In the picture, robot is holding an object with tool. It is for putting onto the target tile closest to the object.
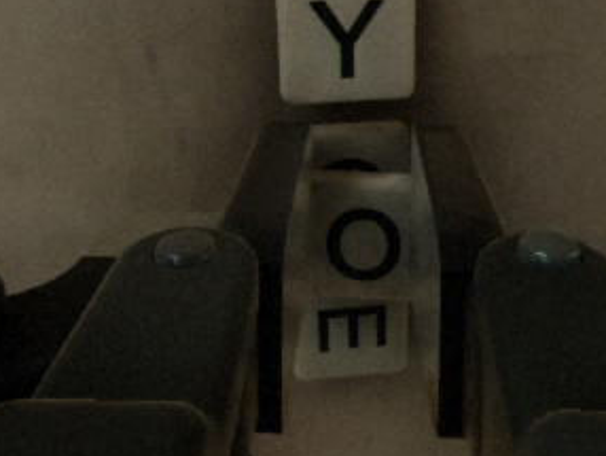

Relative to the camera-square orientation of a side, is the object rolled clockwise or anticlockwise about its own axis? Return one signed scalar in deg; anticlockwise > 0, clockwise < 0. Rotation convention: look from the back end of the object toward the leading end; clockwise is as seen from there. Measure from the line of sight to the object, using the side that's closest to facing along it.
3

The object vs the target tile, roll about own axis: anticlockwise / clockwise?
clockwise

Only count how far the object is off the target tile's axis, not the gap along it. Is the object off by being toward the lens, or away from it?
Away from the lens, 5 mm.

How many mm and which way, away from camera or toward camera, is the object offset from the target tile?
5 mm away from the camera.

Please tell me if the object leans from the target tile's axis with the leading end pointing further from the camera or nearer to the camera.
further

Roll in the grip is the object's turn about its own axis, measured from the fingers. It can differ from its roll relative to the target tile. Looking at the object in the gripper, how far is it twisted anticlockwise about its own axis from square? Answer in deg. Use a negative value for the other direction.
0

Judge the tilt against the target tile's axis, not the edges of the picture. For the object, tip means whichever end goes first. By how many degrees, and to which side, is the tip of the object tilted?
9° to the right

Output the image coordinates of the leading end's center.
x=363, y=228

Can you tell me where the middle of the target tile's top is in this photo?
x=349, y=190

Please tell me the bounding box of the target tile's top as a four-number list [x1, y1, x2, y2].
[283, 128, 410, 251]

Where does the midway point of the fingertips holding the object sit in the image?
x=363, y=190

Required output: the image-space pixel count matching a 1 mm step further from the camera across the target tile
5.9

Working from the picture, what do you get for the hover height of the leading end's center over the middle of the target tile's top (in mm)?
3 mm

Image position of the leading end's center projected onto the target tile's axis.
x=351, y=199

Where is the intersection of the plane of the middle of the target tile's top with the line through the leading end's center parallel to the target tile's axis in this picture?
x=360, y=219
